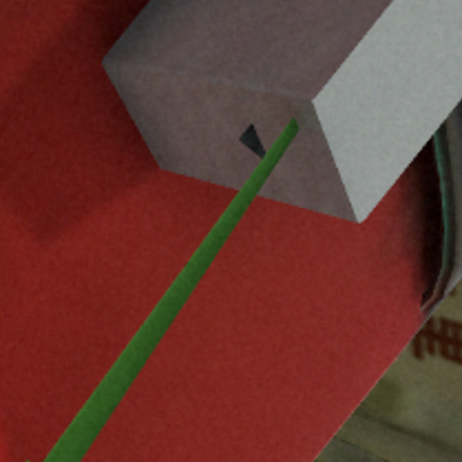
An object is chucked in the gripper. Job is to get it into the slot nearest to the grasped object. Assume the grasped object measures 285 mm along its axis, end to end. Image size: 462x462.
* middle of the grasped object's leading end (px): (294, 122)
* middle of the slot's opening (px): (249, 142)
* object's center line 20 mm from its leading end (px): (176, 291)
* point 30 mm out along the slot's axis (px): (69, 367)
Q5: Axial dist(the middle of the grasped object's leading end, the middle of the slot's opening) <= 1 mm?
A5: yes
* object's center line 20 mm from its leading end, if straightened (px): (162, 287)
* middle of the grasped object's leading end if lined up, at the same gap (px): (247, 145)
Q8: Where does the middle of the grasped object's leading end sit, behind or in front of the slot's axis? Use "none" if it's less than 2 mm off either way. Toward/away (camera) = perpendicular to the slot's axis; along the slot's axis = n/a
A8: in front
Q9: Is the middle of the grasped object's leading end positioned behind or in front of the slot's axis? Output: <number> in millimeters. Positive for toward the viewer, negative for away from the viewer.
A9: 9.1
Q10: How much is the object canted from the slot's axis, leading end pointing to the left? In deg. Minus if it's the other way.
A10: 3
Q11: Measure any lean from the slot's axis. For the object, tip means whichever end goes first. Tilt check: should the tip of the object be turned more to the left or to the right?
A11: right
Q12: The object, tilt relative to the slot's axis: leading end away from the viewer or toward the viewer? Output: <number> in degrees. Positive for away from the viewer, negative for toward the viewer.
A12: 3
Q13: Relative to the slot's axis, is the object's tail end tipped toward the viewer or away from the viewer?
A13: toward
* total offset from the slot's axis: 9.3 mm
